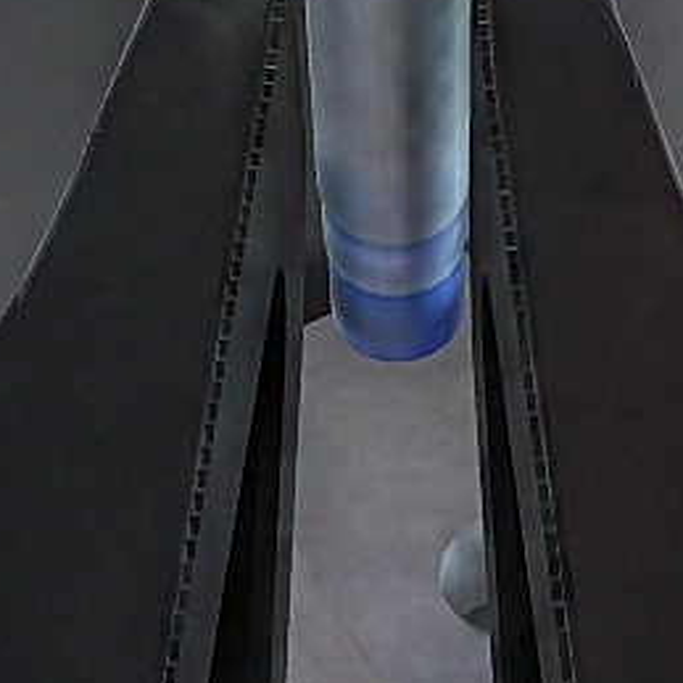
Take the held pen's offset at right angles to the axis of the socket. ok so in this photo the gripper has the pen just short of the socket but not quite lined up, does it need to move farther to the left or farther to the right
farther to the right

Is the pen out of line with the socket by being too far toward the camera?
No
